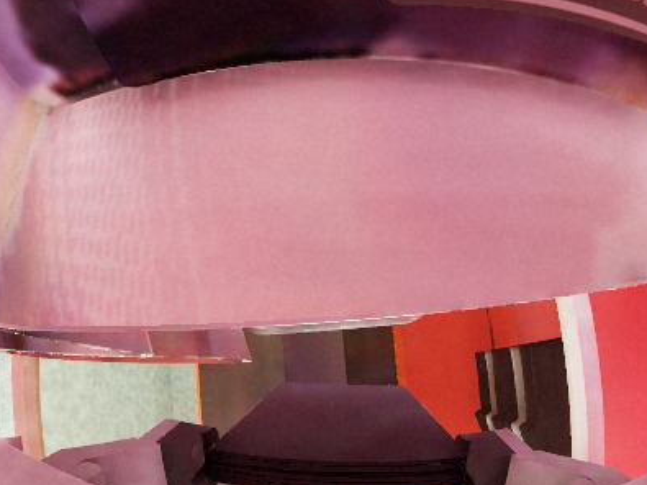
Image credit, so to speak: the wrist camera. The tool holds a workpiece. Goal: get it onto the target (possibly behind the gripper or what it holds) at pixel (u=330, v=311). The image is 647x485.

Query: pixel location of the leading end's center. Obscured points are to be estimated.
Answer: (340, 409)

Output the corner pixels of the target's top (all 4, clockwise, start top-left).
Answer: (107, 272), (538, 237), (414, 322), (255, 335)

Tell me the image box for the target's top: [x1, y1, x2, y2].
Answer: [107, 237, 538, 335]

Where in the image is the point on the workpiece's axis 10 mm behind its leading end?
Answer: (339, 434)

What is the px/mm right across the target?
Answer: 2.5

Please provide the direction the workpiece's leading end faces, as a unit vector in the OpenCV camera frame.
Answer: [0.03, -0.99, 0.14]

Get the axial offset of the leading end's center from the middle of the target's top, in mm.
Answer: 37.9 mm

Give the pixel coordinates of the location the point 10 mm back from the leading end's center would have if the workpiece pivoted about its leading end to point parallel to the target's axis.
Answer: (342, 435)

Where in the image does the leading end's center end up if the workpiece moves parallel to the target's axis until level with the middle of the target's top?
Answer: (331, 308)

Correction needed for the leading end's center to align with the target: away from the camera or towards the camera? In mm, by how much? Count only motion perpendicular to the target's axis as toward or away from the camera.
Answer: Can't tell exactly from this view: probably between 6.0 mm towards and 11.0 mm away. A closer look or another angle would help.

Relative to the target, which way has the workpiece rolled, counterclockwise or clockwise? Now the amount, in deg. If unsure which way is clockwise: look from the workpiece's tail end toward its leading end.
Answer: counterclockwise, 1°

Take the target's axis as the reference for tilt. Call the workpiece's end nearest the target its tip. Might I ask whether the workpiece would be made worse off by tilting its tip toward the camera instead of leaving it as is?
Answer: Yes

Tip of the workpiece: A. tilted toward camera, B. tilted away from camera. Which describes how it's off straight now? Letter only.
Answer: A
